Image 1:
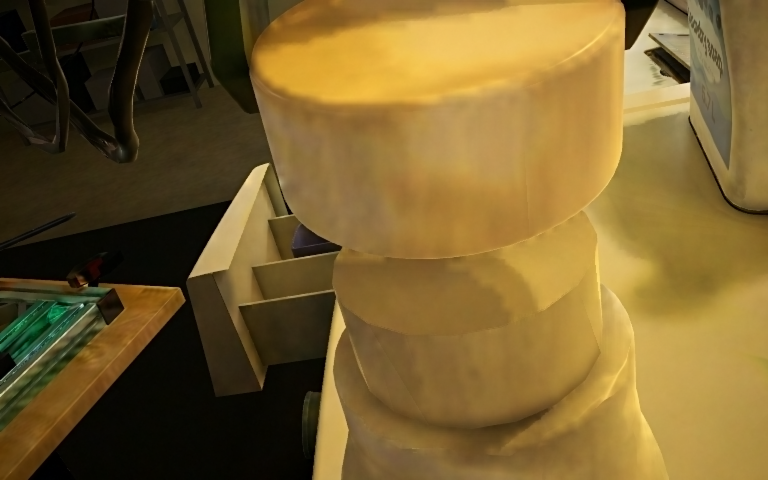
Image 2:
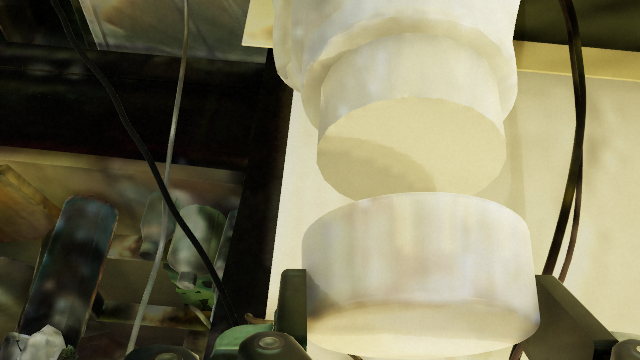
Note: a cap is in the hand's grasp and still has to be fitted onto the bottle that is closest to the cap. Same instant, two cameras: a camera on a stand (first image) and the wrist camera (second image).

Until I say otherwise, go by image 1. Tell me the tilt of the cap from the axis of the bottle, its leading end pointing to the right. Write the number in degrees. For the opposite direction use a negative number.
-2
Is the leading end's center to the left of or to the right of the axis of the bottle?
right
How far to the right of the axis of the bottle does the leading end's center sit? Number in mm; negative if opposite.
0.7
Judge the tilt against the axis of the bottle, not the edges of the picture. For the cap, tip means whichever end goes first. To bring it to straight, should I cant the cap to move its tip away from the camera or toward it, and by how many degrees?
Tip toward the camera, 7°
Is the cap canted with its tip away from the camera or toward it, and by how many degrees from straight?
Tip away from the camera, 7°
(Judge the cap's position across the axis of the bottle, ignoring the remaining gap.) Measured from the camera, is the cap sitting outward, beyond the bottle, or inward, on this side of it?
Inward
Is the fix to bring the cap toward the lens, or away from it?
Away from the lens, 4.7 mm.
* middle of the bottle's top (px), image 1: [459, 247]
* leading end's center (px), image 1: [446, 154]
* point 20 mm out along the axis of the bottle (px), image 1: [443, 162]
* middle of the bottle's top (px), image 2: [409, 161]
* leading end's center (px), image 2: [412, 239]
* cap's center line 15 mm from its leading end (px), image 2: [415, 291]
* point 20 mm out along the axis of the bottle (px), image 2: [412, 219]
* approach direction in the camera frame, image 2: [0.05, -0.82, 0.57]
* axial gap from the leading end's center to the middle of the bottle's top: 23.8 mm
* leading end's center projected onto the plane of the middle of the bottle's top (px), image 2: [409, 170]
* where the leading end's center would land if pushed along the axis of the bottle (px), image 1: [465, 258]
